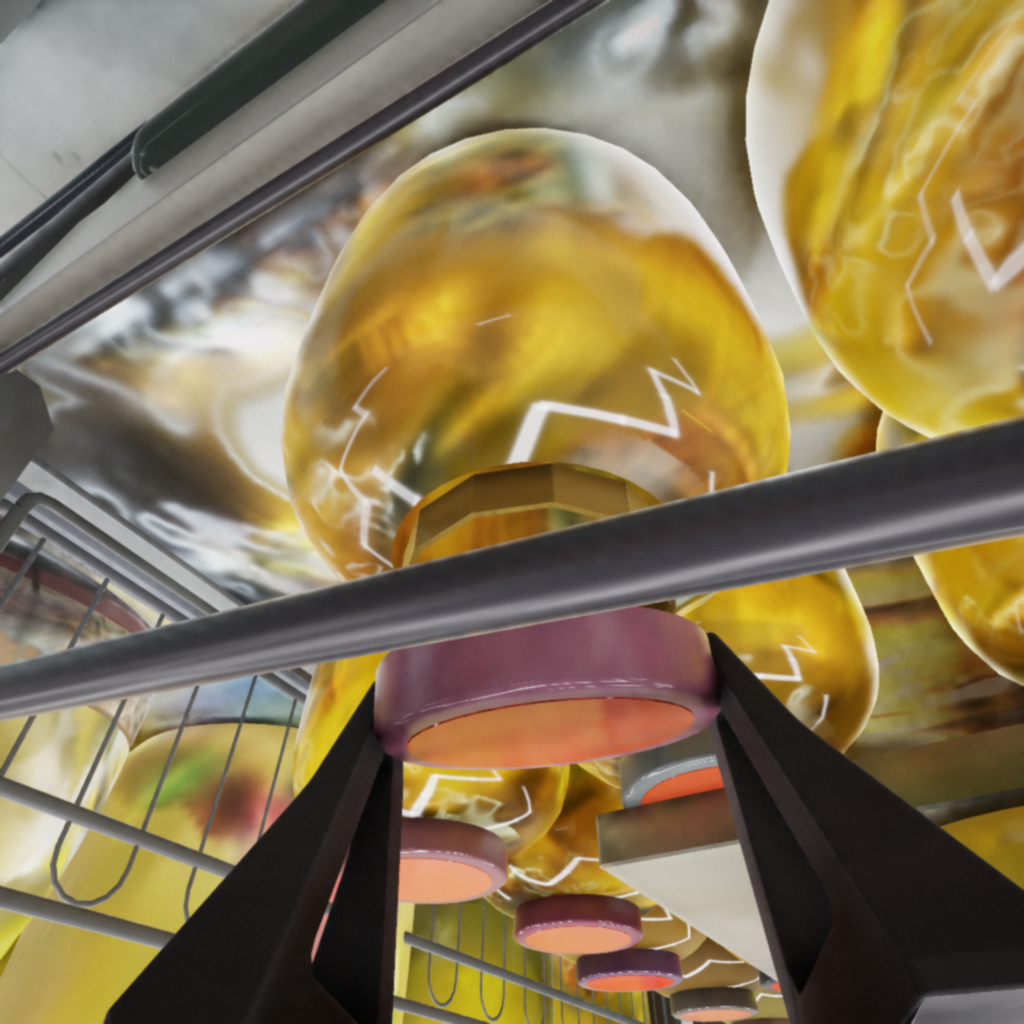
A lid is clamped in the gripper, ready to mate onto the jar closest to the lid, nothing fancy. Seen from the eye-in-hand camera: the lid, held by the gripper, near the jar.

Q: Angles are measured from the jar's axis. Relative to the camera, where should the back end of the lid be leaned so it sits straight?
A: Toward the camera

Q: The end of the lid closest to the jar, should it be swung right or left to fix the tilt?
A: It should be swung right.

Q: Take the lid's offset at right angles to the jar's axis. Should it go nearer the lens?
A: Yes

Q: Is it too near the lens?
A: No
